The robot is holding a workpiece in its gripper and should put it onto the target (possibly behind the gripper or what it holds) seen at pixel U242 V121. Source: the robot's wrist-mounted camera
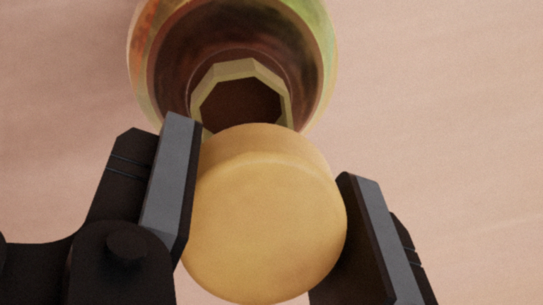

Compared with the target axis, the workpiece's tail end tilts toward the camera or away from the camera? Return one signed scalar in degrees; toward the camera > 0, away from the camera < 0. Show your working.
Leading end at (255, 195)
10 mm back along its center line: (260, 218)
If it were straight, that would be at (259, 219)
The difference has a component of 0.8 px toward the camera
At about 4.82 px/mm, that's 0.8 / 4.82 = 0.2 mm
Its tail end leans asin(0.2 / 10) = 1° that way, so its leading end points away from the camera
So: 1
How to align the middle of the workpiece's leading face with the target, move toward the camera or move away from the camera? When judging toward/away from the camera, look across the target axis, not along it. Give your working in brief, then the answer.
Leading end at (255, 195), target at (242, 121)
Gap along the axis ≈ 29.7 mm
Pushed straight on, it lands at (246, 141)
Its miss has a component of 20.5 px away from the camera
Scale that way ≈ 3.87 px/mm
Offset = 20.5 / 3.87 = 5.3 mm
So: toward
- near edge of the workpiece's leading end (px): (242, 121)
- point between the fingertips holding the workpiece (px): (256, 202)
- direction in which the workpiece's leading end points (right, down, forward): [-0.11, -0.36, 0.93]
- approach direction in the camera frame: [-0.10, -0.38, 0.92]
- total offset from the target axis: 5.3 mm
